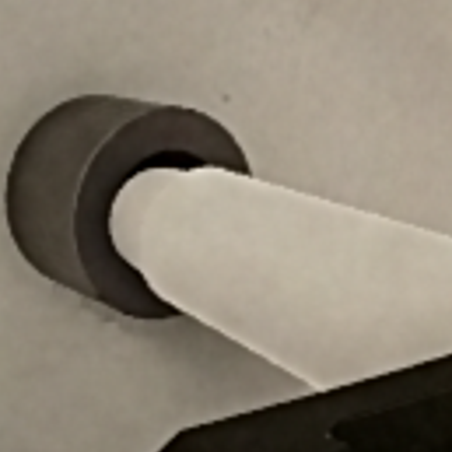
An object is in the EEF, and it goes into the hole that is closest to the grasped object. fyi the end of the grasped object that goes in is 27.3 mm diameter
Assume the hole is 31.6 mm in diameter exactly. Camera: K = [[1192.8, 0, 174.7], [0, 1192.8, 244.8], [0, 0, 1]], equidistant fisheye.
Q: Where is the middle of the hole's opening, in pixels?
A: (168, 214)
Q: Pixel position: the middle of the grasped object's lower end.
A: (154, 217)
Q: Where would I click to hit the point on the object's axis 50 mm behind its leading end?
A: (268, 266)
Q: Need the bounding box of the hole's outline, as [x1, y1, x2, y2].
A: [111, 149, 222, 278]
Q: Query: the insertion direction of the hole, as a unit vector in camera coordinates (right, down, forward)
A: [-0.54, -0.18, 0.82]
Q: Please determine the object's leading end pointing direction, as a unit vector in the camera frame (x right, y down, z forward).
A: [-0.47, -0.21, 0.86]
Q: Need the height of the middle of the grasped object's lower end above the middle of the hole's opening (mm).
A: 4 mm
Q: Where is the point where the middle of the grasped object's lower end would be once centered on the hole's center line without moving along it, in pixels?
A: (176, 217)
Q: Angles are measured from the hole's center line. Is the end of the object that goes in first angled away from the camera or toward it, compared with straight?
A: away
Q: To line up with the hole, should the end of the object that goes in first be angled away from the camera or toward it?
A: toward
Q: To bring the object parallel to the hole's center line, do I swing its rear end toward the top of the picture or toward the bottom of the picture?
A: up
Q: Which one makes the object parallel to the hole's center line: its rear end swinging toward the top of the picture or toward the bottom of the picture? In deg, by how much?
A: up, 3°
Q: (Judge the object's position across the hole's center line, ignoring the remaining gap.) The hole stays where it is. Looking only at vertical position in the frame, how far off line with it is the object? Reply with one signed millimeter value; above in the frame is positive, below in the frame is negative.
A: -2 mm
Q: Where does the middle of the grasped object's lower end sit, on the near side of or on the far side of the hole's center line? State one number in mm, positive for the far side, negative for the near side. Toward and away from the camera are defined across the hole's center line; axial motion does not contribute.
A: -6
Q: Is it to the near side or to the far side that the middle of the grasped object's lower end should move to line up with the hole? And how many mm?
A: far side, 6 mm
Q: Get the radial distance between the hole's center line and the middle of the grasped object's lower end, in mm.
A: 6 mm
